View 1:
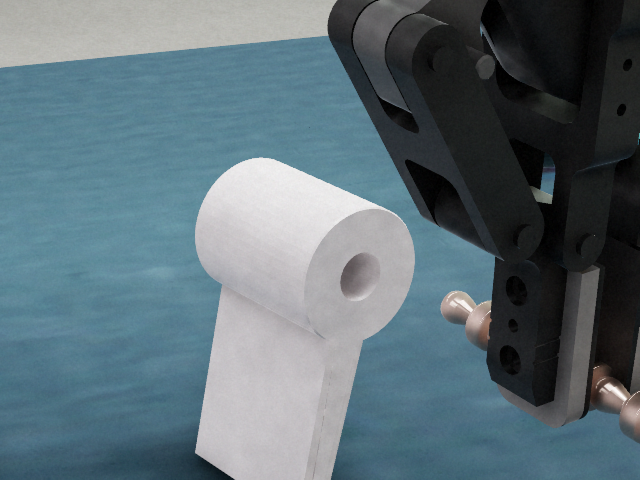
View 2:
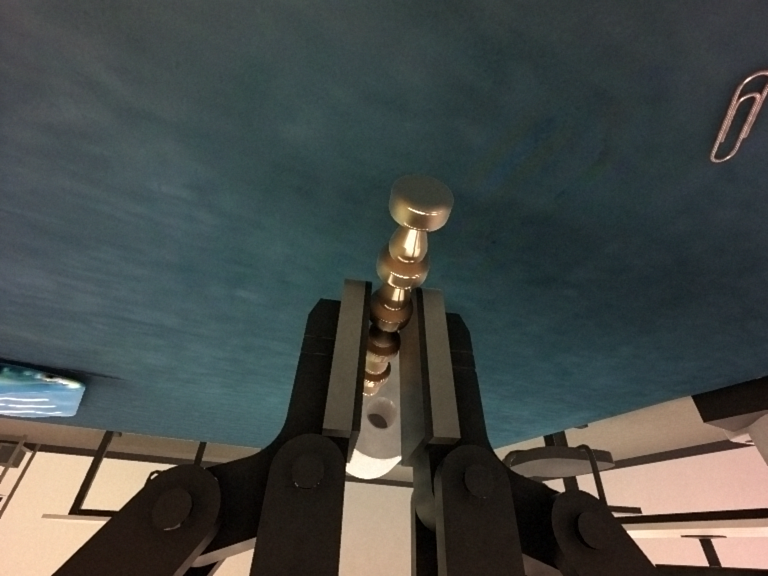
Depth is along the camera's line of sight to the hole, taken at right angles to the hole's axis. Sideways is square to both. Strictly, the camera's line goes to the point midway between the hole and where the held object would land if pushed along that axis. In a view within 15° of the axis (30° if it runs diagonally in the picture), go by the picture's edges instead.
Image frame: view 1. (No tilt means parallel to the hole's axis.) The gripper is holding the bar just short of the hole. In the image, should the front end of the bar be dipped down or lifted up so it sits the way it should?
down
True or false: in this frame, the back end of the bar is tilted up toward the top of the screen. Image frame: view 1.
False
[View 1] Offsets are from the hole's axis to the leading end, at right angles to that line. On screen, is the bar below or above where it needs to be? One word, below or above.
above
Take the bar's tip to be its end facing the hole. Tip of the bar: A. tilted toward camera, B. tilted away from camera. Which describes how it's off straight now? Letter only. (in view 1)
A
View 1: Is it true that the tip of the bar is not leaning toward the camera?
No
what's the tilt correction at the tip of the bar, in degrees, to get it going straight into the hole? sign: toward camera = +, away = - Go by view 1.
-2°
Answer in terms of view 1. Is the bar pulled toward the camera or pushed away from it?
pushed
